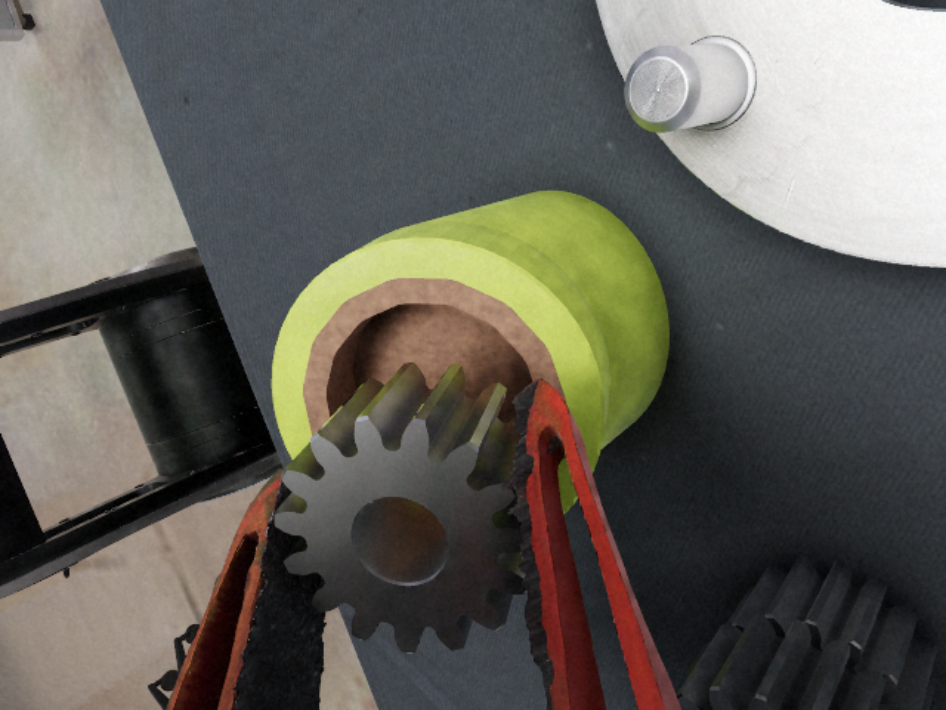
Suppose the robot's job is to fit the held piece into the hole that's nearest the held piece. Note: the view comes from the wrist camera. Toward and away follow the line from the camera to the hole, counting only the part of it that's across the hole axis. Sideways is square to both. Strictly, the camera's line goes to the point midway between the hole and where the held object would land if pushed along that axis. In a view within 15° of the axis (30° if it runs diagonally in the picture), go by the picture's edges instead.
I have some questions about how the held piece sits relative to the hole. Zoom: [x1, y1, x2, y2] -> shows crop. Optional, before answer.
[230, 220, 690, 680]
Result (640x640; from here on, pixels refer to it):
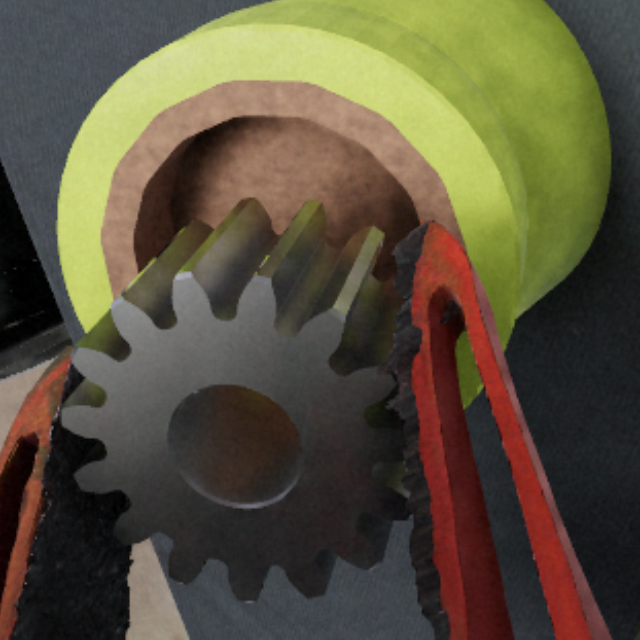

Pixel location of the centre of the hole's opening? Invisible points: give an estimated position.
(278, 263)

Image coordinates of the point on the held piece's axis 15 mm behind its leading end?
(259, 401)

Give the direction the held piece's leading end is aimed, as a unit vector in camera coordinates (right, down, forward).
[0.20, -0.32, 0.93]

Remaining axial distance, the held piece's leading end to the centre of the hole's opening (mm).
11 mm

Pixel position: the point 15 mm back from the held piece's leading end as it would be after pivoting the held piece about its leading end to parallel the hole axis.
(258, 401)

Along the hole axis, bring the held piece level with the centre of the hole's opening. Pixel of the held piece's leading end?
(309, 311)

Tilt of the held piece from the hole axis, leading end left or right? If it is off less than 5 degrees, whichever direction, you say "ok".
ok

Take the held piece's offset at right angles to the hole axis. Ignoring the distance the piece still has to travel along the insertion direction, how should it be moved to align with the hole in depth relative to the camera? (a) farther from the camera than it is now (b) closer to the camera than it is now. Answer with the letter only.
b

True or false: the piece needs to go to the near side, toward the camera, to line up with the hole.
True

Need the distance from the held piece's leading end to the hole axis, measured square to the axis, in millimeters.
8 mm
